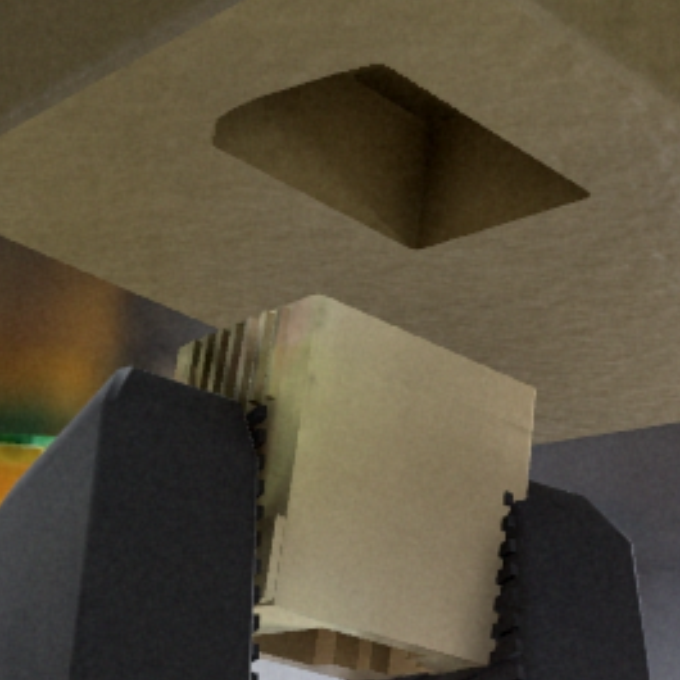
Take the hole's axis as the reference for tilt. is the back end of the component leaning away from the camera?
no
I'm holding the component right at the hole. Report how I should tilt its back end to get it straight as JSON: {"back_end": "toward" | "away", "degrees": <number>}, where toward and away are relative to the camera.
{"back_end": "away", "degrees": 2}
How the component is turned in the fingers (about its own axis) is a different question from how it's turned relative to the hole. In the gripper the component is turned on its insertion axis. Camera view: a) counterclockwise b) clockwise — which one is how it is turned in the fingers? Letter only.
b
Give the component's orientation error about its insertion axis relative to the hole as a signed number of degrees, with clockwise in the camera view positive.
-3°
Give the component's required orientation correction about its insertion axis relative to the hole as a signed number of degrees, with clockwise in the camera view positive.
3°
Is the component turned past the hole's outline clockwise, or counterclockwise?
counterclockwise
